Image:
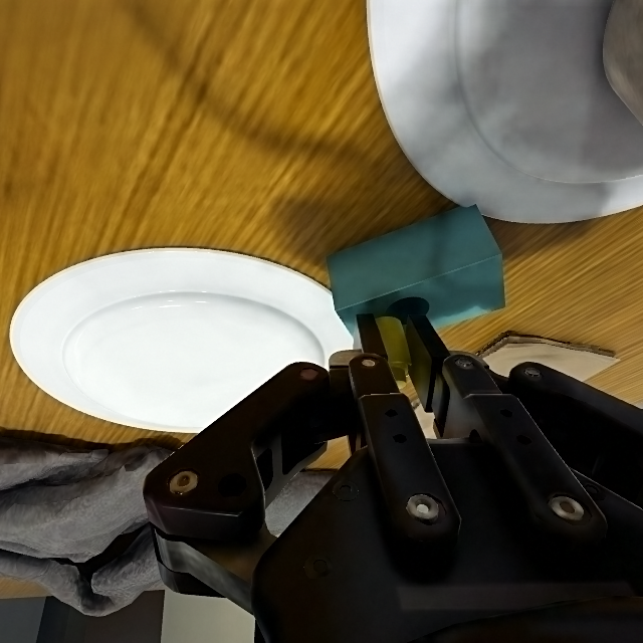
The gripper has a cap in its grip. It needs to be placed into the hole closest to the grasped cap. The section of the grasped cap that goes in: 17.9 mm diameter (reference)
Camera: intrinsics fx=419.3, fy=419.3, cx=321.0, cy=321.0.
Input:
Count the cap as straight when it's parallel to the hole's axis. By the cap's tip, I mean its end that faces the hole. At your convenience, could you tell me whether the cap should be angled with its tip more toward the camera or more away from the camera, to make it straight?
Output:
Away
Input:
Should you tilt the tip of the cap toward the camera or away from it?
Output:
away
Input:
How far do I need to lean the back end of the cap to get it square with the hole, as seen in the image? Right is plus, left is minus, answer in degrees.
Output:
3.0°
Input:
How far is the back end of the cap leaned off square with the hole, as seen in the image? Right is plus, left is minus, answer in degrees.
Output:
-3.0°
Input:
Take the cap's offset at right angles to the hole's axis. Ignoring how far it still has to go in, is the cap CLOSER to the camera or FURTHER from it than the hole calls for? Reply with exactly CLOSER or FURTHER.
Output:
FURTHER
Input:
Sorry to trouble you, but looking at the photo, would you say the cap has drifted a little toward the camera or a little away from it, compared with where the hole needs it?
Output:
away
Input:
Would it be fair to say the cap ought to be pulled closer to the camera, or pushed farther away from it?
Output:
pulled
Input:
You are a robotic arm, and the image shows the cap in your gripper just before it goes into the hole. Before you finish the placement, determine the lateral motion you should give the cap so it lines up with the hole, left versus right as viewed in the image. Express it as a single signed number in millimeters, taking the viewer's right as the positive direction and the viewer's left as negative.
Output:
+11.2 mm
